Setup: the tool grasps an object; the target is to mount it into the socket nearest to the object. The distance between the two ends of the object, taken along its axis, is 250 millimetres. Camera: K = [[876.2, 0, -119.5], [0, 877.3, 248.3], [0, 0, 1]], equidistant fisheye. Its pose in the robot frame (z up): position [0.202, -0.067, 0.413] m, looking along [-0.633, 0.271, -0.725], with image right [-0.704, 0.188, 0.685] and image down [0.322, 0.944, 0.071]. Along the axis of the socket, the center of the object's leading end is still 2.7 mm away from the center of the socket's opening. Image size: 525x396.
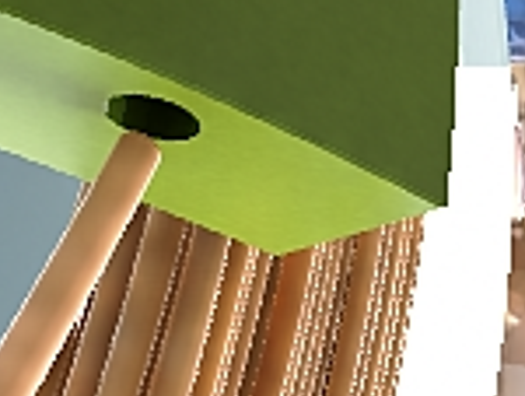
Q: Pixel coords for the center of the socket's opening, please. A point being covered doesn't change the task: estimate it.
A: (151, 118)

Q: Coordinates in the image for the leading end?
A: (143, 140)

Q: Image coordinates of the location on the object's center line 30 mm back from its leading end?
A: (10, 380)

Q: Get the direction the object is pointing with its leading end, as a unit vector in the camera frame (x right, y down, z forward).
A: [0.52, -0.85, 0.13]

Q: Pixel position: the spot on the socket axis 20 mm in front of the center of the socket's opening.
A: (110, 290)

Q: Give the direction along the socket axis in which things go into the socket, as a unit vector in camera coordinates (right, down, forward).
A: [0.30, -0.93, 0.19]

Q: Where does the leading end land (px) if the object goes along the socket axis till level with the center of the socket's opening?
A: (148, 118)

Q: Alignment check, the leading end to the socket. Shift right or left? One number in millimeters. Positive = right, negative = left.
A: 0.4

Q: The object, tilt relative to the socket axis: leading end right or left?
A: right

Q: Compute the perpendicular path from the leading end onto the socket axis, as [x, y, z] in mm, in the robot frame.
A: [0.0, 0.0, 0.4]

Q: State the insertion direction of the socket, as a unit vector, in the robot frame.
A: [-0.63, -0.77, 0.00]

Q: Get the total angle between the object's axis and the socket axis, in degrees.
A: 13.9 deg
